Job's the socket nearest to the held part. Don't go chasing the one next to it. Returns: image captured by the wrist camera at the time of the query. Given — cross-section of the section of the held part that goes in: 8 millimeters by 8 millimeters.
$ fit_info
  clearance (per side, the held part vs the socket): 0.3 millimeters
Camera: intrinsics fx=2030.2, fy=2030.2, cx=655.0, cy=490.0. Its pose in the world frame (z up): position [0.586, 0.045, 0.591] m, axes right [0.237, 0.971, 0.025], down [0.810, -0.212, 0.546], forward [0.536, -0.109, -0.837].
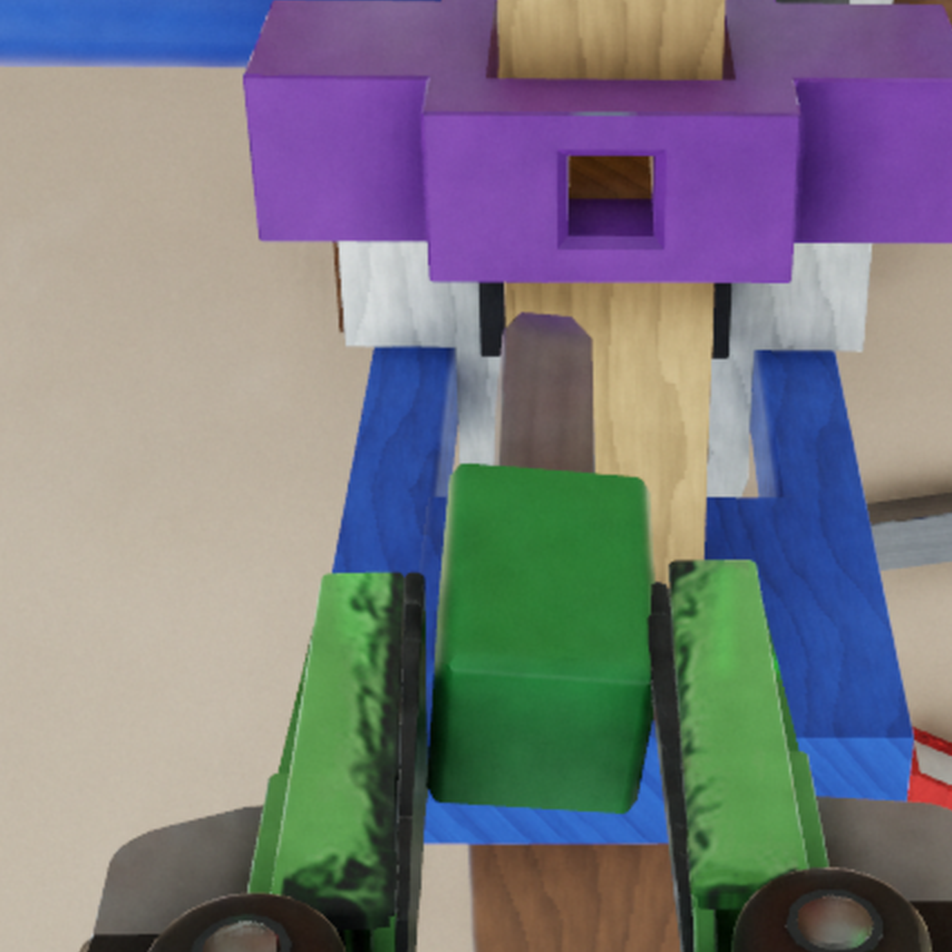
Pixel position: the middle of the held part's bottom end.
[544, 335]
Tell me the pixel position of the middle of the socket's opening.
[611, 200]
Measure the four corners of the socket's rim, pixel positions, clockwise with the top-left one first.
[562, 155], [660, 155], [658, 244], [563, 243]
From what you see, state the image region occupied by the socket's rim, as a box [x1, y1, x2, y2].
[562, 155, 660, 244]
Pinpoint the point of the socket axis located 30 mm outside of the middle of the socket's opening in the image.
[613, 351]
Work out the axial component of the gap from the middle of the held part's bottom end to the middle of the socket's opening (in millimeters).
14 mm
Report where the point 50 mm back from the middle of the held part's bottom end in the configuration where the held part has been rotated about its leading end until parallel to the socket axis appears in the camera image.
[529, 670]
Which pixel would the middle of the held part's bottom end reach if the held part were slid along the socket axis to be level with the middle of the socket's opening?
[547, 265]
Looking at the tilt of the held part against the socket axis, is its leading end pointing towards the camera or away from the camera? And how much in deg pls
towards, 6.6 deg
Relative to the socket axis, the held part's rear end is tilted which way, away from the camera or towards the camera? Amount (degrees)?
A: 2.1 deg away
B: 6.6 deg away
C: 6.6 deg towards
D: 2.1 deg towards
B
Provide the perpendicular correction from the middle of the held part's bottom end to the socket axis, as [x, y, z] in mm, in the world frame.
[-5.2, 7.9, 0.0]
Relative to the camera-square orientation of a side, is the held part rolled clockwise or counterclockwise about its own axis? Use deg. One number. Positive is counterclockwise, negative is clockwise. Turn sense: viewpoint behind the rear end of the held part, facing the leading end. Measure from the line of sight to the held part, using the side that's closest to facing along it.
-5.3
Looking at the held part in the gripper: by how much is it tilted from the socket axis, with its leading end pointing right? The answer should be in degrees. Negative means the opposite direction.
-0.9
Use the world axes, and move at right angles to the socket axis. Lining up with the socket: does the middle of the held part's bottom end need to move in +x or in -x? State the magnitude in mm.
-x, 5 mm
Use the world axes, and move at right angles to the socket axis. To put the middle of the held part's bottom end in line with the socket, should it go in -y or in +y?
+y
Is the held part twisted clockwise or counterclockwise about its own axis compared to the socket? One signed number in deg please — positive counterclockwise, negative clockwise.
-6.5
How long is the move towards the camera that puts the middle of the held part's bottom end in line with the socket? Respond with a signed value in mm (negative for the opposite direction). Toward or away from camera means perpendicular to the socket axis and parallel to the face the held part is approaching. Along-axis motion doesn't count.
7
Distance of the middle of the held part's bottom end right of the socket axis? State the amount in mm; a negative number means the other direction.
-6
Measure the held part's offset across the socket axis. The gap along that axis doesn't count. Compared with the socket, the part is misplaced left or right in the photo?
Left
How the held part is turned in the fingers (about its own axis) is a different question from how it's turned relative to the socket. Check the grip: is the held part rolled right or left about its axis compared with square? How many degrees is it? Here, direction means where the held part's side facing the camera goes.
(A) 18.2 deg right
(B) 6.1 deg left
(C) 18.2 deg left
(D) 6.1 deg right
D
